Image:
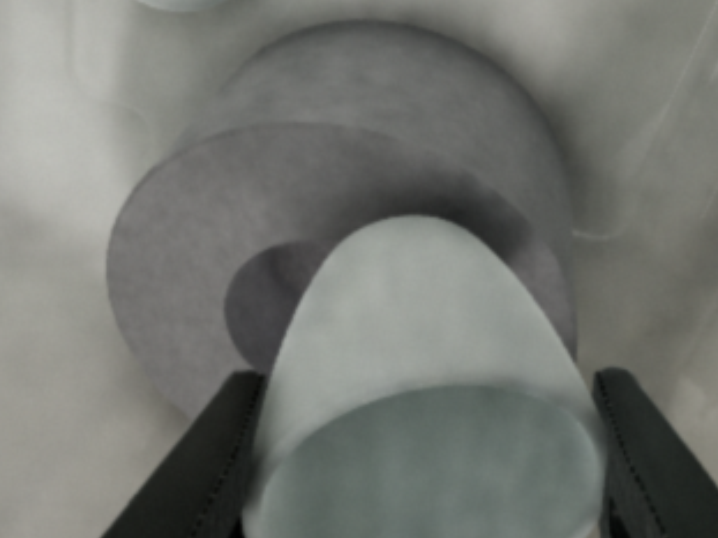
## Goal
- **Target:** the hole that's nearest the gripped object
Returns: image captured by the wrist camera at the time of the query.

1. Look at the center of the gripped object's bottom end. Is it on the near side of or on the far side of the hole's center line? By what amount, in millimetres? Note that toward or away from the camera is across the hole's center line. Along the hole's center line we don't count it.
21.5 mm to the near side
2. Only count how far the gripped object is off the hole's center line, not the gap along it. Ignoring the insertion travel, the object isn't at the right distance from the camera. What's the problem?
It's too close to the camera.
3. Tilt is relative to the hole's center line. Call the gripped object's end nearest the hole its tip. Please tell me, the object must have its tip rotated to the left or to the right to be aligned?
To the right.
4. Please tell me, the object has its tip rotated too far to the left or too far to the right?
Too far to the left.
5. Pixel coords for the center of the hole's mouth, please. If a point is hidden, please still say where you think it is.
[333, 330]
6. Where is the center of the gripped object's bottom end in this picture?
[405, 280]
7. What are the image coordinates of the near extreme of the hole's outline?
[356, 246]
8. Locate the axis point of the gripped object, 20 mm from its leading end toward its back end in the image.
[418, 382]
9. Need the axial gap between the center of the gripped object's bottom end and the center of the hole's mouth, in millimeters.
4.9
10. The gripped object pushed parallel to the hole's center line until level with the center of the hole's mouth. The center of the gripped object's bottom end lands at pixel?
[410, 259]
